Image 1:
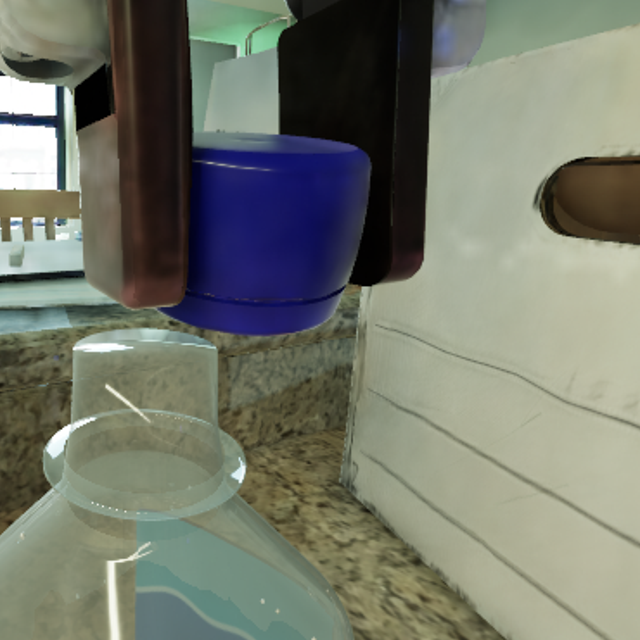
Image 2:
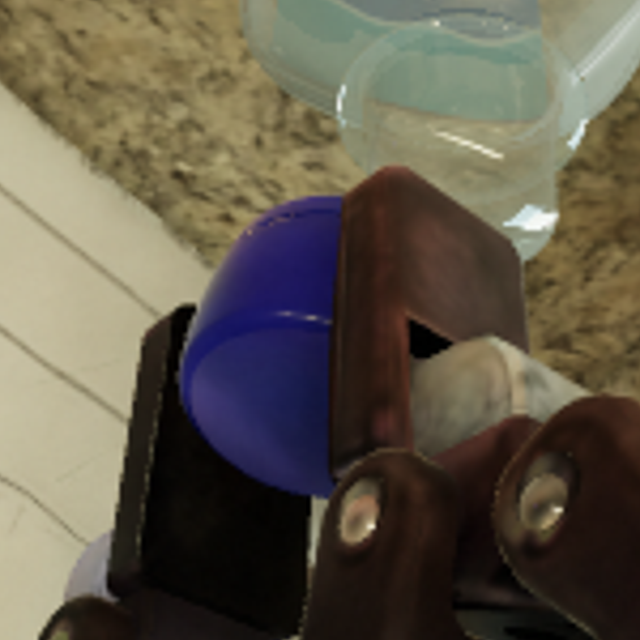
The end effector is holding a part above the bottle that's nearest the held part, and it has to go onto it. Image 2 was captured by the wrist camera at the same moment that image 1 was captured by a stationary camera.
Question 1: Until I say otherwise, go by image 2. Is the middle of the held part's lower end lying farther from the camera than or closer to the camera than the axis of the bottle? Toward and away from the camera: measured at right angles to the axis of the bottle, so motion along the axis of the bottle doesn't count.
farther
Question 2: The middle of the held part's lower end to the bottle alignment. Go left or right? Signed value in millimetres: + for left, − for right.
-13.1
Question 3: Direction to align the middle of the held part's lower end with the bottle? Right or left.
right
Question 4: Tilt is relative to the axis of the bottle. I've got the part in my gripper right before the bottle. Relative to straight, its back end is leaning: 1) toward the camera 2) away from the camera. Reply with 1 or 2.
1
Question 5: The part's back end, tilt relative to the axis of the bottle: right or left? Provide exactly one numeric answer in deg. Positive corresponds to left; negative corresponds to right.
+7
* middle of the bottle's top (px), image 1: [145, 346]
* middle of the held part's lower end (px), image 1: [232, 293]
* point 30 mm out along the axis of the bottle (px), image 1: [147, 153]
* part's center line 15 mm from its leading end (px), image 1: [245, 192]
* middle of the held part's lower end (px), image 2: [348, 287]
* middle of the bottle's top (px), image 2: [461, 219]
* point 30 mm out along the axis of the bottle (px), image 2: [460, 425]
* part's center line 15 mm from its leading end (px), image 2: [321, 375]
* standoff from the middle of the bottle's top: 9.6 mm
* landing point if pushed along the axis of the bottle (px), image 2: [353, 228]
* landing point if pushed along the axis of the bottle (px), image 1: [229, 355]
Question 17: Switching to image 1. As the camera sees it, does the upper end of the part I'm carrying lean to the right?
Yes
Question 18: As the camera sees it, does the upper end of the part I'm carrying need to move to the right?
No
